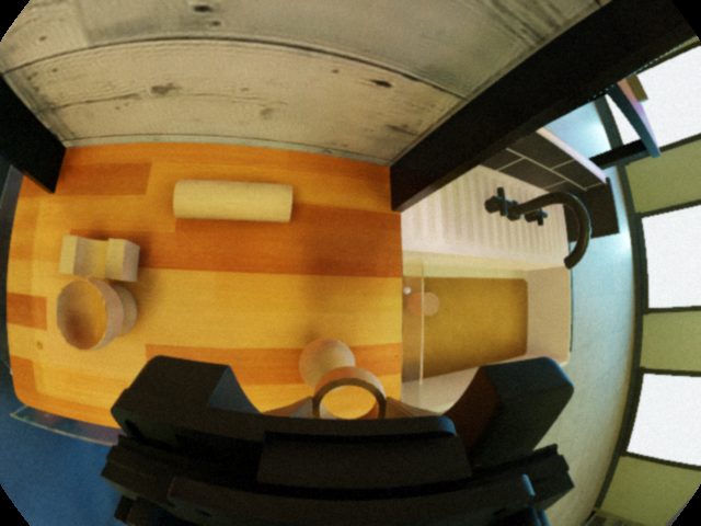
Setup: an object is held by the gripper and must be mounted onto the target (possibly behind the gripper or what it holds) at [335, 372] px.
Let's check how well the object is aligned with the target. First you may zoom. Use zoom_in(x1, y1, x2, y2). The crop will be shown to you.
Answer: zoom_in(300, 320, 410, 430)
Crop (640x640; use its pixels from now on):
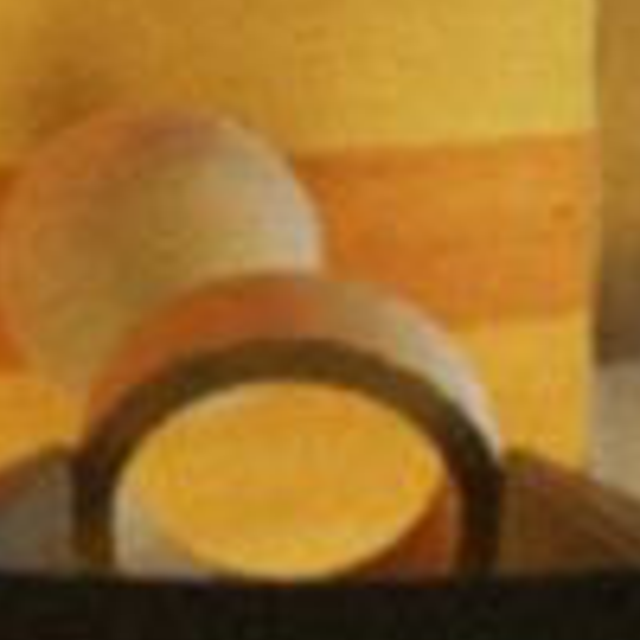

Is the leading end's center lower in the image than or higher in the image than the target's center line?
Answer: lower

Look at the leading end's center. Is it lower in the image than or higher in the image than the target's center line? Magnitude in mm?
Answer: 9 mm lower

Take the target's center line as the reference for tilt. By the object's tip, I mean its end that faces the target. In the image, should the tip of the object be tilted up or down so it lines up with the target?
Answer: down

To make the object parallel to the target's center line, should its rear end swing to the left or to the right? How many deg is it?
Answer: 19.4 deg right

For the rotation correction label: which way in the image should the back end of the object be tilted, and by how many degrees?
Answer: Right, 19.4°
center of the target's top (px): [206, 305]
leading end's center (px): [285, 449]
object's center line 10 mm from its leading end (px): [286, 500]
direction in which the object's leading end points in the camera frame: [-0.01, -0.06, 1.00]
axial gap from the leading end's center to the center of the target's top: 26 mm
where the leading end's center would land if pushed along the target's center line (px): [208, 376]
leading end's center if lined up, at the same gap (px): [283, 370]
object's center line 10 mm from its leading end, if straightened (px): [321, 483]
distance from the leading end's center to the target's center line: 9 mm
